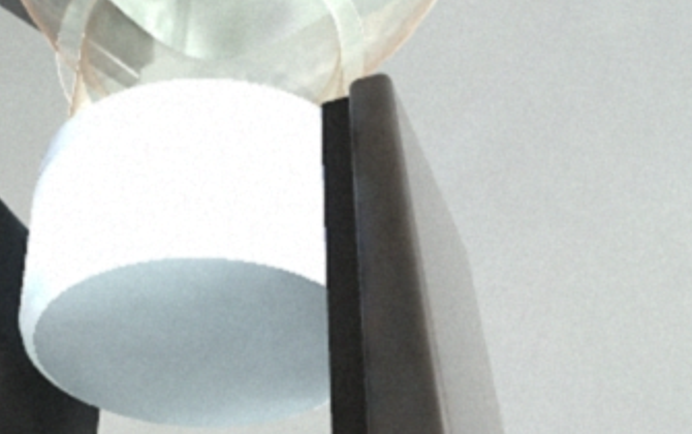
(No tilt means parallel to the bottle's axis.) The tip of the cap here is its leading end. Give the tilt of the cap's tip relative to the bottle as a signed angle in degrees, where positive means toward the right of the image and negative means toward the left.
-1.7°
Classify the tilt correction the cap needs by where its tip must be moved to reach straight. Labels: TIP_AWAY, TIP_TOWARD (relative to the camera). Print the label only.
TIP_AWAY
